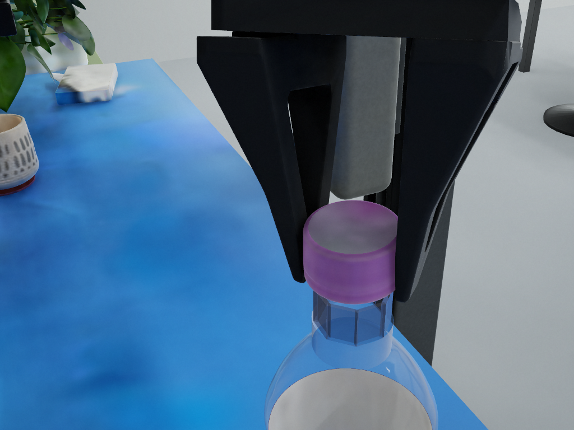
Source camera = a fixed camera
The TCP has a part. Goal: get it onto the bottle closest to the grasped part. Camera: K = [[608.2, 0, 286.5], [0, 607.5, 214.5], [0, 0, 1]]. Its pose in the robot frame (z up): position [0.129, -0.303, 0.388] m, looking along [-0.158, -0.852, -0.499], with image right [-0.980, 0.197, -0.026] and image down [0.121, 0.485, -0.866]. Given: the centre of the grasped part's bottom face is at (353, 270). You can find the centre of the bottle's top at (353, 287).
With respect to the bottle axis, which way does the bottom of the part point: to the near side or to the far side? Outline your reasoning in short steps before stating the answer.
Bottom at (353, 270)
10 mm back along its center line: (353, 244)
If it were straight, that would be at (354, 243)
The difference has a component of 1.7 px to the near side
At about 1.82 px/mm, that's 1.7 / 1.82 = 0.9 mm
Its rear end leans asin(0.9 / 10) = 5° that way, so its bottom points to the far side
So: far side

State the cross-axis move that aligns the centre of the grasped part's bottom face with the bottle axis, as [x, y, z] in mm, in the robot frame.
[-0.1, 0.4, 0.0]

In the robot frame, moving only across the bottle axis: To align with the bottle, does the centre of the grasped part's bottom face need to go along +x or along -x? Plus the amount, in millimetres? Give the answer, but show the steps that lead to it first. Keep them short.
Move right ≈ 0.2 mm, along [-0.95, 0.31, 0.00]
Move to the far side ≈ -0.4 mm, along [-0.31, -0.95, 0.00]
x: 0.2 × -0.95 + -0.4 × -0.31 = -0.1 mm
So: 0.1 mm -x

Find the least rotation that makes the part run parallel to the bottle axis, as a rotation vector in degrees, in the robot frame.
[5, -3, 0]

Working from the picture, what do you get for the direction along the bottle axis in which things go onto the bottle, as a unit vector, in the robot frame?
[0.00, 0.00, -1.00]

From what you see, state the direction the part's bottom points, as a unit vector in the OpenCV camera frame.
[0.07, 0.82, 0.57]

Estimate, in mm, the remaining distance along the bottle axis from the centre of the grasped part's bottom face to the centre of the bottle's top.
6.0 mm

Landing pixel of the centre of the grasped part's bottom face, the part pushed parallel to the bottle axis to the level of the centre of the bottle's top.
(352, 286)

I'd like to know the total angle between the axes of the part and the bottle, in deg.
6
